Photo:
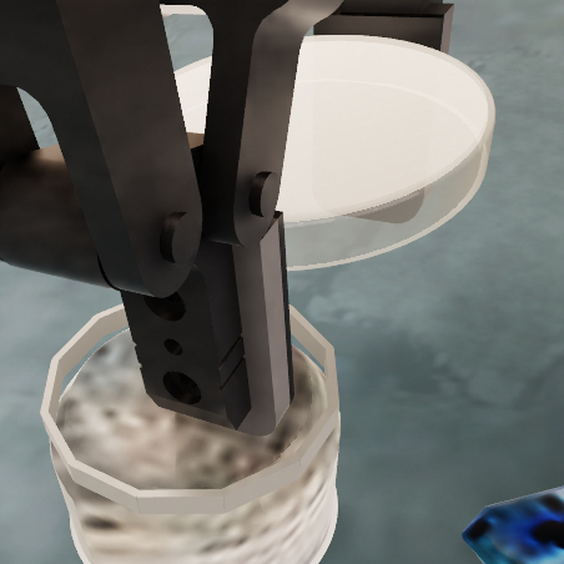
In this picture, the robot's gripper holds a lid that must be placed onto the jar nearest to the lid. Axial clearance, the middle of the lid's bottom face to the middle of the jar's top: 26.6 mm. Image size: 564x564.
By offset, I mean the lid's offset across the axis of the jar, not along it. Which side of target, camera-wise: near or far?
Far.
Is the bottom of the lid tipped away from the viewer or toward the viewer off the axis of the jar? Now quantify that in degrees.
2 deg toward
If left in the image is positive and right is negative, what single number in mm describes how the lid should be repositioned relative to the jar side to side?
+18.7 mm
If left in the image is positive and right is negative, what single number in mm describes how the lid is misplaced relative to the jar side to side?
-18.7 mm
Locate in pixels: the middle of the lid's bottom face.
(290, 162)
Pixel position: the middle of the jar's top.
(186, 380)
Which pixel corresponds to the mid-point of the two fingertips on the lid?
(304, 289)
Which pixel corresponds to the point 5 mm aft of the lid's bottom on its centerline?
(290, 132)
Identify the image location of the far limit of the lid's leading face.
(280, 82)
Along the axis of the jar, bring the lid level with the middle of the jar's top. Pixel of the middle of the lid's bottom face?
(288, 292)
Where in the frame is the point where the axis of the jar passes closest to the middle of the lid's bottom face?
(172, 253)
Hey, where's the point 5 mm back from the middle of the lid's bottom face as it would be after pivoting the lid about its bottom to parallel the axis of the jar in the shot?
(291, 133)
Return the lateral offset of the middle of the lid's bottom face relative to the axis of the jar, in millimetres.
28.5
